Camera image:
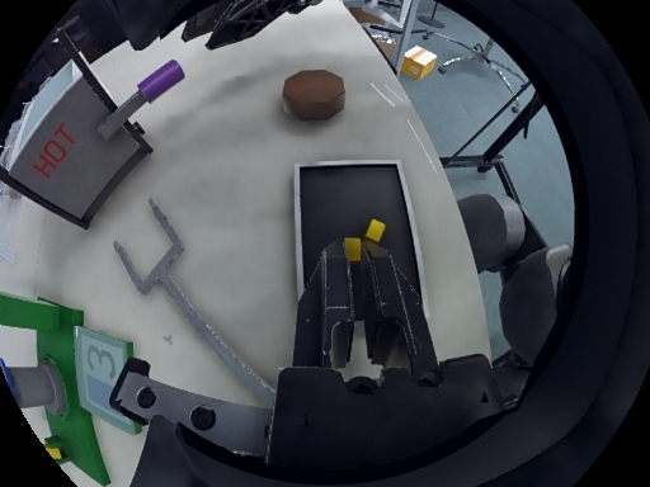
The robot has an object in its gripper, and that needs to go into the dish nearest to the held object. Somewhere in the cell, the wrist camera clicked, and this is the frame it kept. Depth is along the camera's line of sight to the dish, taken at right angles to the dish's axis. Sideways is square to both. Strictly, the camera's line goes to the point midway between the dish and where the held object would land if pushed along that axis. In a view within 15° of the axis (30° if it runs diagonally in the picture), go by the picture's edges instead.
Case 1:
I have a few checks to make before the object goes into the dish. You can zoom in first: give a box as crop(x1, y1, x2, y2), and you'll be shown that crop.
crop(170, 80, 500, 410)
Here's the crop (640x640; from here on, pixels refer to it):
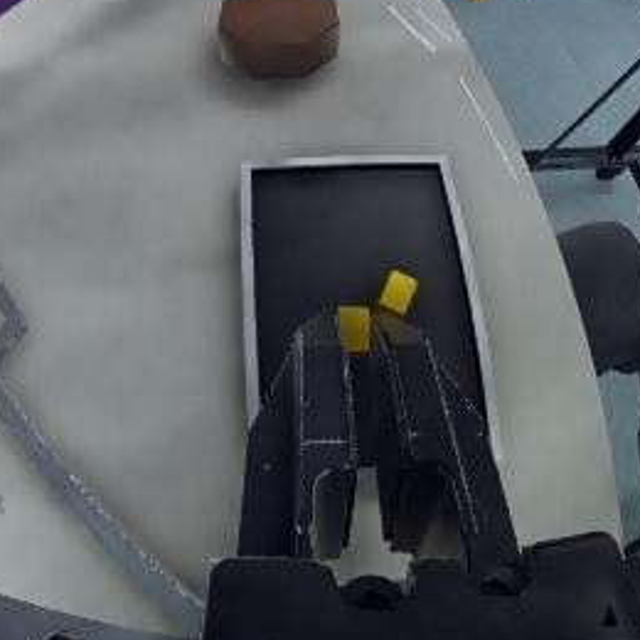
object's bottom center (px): (351, 335)
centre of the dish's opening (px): (365, 298)
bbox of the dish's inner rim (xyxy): [249, 161, 493, 477]
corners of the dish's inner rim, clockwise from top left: (249, 167), (440, 161), (493, 452), (262, 477)
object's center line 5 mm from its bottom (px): (352, 332)
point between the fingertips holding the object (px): (352, 320)
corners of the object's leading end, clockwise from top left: (334, 313), (367, 313), (368, 358), (335, 358)
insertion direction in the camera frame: [-0.01, 0.29, 0.96]
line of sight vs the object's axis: 10 degrees
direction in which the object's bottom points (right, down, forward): [0.04, 0.20, 0.98]
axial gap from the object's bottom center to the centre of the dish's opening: 5 mm
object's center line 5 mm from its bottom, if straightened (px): (353, 330)
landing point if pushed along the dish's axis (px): (349, 341)
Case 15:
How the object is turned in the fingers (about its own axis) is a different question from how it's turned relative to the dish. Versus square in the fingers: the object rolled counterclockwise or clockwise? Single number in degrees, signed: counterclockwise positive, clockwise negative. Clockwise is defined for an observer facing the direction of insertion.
0
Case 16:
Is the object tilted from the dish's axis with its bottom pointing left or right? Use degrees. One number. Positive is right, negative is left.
0
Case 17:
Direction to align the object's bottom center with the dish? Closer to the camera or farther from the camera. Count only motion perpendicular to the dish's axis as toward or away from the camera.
farther
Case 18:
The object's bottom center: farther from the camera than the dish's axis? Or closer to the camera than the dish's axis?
closer
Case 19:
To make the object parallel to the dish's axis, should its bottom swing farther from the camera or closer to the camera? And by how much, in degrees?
6 degrees closer
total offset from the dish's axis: 12 mm
